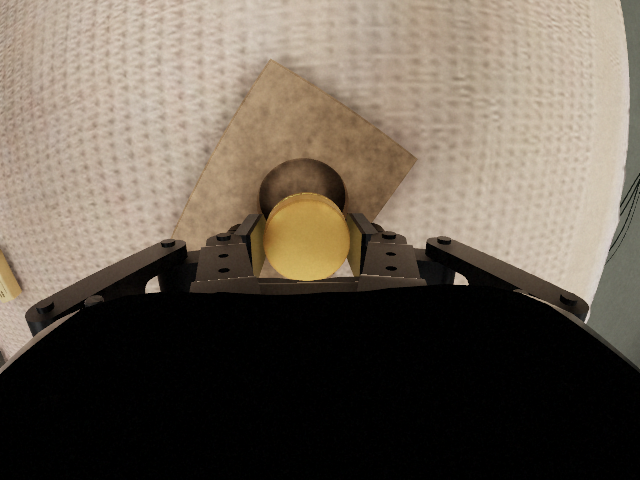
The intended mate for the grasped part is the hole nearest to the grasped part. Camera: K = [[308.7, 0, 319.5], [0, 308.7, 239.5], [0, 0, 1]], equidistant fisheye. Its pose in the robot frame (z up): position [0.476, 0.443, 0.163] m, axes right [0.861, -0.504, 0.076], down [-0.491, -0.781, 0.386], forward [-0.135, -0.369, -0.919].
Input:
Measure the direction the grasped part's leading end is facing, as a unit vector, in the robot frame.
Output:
[-0.03, -0.06, -1.00]
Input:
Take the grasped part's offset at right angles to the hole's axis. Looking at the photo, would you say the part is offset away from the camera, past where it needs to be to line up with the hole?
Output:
Yes
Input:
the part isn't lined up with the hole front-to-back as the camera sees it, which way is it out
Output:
back, away from the camera
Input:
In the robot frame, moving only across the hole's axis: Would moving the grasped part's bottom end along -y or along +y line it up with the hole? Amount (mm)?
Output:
11.9 mm +y
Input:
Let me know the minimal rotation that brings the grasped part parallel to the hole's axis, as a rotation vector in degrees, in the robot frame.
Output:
[4, -2, 0]
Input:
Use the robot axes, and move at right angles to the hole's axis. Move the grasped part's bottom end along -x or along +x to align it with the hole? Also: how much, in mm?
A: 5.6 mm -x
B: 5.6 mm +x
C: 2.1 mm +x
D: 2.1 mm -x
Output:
B
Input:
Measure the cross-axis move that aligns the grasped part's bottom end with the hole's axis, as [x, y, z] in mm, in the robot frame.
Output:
[5.6, 11.9, 0.0]
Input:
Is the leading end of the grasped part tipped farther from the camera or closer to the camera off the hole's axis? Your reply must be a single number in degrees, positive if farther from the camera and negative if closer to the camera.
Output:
4
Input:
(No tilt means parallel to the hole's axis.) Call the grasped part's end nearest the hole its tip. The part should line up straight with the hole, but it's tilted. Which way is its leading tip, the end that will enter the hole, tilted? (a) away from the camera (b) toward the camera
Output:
a
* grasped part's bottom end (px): (305, 231)
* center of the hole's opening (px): (302, 204)
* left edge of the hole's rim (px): (256, 208)
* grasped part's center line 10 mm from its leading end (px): (306, 238)
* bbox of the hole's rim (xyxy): [256, 158, 348, 246]
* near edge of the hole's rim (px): (298, 158)
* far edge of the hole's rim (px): (306, 246)
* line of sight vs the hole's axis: 16°
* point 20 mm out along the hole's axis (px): (303, 217)
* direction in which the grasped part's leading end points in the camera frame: [-0.07, -0.32, 0.95]
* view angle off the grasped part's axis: 17°
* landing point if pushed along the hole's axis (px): (305, 229)
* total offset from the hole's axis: 13.2 mm
